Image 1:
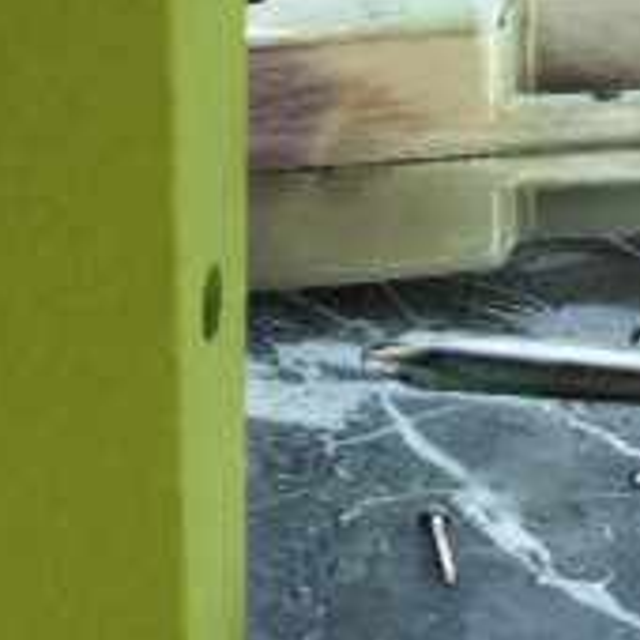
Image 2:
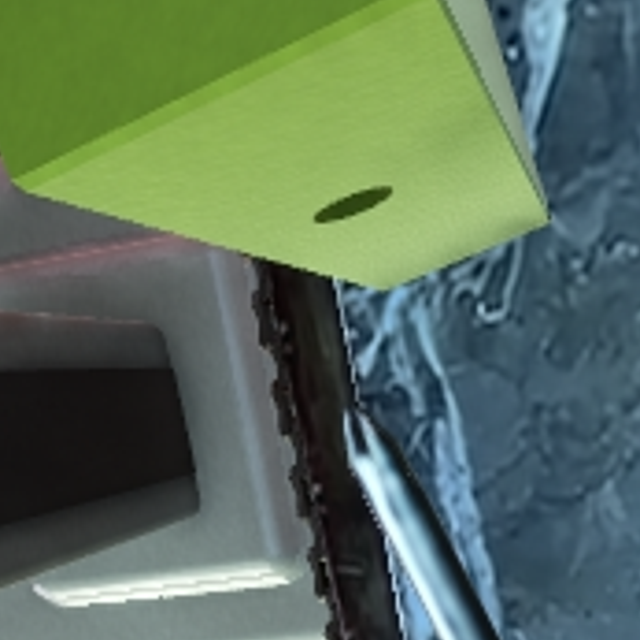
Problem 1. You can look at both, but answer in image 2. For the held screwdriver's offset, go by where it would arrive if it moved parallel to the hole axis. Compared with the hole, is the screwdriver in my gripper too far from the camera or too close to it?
It's too far from the camera.
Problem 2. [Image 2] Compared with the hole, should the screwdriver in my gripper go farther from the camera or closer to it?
It should go closer to the camera.
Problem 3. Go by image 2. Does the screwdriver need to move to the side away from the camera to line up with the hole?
No
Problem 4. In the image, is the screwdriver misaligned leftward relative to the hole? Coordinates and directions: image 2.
Yes
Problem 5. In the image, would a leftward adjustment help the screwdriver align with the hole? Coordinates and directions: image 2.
No
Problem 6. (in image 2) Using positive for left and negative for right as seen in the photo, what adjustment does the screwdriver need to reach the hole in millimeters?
-7.1 mm
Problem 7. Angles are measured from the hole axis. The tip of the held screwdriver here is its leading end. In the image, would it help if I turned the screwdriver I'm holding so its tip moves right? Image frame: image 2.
Yes
